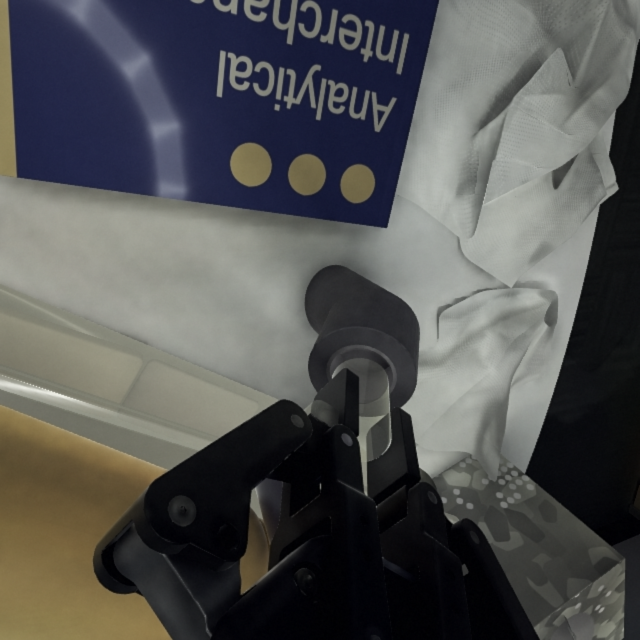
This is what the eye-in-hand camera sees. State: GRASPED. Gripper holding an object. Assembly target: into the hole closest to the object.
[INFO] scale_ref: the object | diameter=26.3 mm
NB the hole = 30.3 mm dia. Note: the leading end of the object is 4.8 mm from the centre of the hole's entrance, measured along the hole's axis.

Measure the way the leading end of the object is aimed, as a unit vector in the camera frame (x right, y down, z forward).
[0.09, -0.47, 0.88]

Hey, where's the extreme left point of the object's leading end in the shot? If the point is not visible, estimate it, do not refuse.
(332, 376)

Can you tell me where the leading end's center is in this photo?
(359, 381)

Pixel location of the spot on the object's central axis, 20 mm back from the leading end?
(359, 409)

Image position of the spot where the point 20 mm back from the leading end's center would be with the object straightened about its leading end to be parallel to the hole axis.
(352, 409)

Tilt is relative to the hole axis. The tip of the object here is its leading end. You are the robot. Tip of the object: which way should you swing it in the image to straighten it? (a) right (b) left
a

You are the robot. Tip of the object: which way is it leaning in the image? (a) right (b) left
b

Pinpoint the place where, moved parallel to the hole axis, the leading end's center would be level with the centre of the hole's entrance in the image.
(361, 375)

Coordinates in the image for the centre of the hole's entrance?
(360, 375)

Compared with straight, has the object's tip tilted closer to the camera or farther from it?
Farther from the camera.

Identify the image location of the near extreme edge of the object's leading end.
(365, 358)
